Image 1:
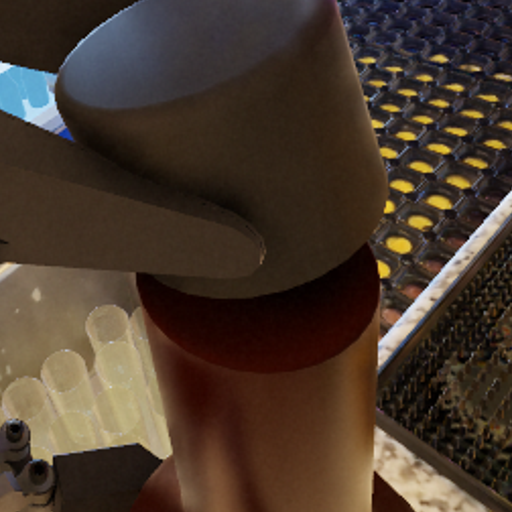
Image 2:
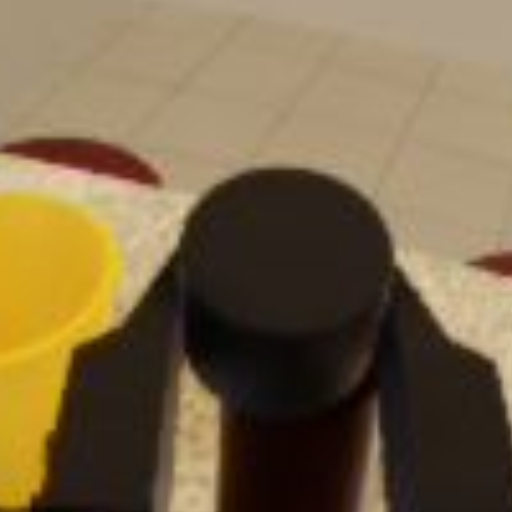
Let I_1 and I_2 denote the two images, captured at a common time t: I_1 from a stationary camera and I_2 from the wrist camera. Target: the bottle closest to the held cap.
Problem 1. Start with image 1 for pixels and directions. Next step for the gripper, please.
Swing the held cap's back end 13.0° right and 5.6° closer to the camera, pivoting on its leading end. Move the held cap 5.1 mm closer to the camera. Then push it straight on.

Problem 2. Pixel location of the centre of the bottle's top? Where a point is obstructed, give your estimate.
(249, 260)

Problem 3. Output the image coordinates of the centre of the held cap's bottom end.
(246, 198)

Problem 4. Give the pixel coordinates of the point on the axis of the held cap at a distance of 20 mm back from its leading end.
(191, 63)

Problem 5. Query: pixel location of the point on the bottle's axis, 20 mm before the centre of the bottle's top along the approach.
(237, 135)

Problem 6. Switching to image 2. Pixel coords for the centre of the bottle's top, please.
(305, 351)

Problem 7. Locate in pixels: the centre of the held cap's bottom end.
(278, 333)

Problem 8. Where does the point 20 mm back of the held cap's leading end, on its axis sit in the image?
(285, 259)

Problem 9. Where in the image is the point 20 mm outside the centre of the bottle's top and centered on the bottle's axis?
(315, 258)

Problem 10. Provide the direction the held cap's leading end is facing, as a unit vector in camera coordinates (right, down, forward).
[-0.11, 0.48, 0.87]

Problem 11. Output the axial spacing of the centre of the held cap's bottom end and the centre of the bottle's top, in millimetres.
5.5 mm

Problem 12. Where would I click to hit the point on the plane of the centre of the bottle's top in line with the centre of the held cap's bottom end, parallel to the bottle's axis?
(276, 357)

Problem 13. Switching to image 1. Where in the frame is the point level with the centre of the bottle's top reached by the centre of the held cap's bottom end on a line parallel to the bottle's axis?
(249, 228)
